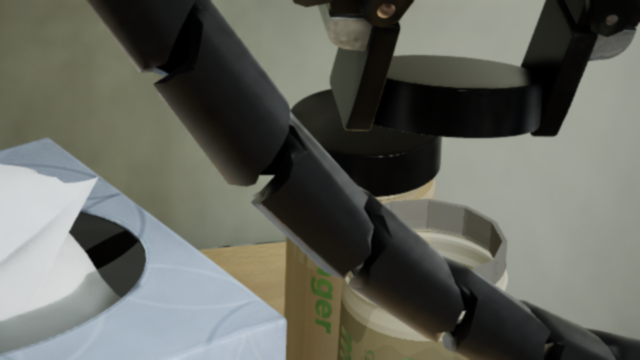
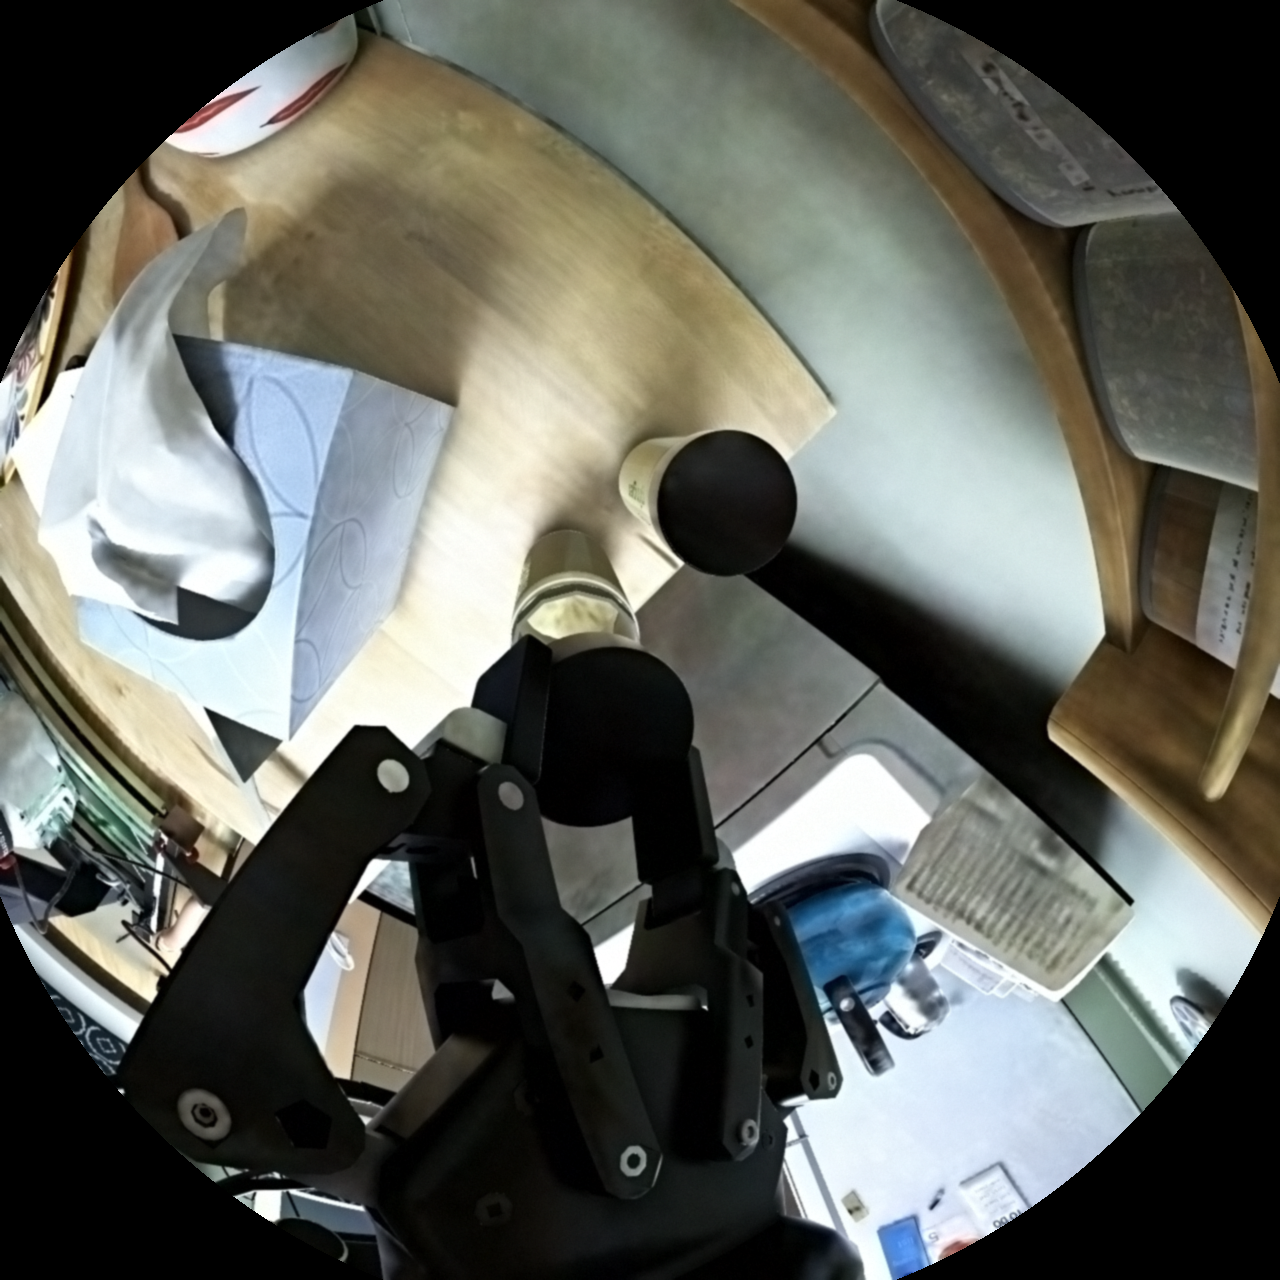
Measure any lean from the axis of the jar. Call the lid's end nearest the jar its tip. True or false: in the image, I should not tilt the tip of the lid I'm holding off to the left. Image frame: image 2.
True
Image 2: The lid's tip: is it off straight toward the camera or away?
Away, by 5°.
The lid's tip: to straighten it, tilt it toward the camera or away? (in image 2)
Toward, by 5°.
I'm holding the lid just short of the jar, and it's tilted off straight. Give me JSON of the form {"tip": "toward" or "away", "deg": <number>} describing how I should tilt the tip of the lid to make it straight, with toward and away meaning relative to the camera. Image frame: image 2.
{"tip": "toward", "deg": 5}
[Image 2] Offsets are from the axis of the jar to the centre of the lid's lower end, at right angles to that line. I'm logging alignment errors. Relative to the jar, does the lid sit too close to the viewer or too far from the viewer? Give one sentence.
It sits too far from the viewer.
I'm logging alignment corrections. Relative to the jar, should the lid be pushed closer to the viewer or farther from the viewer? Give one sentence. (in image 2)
It should be pushed closer to the viewer.
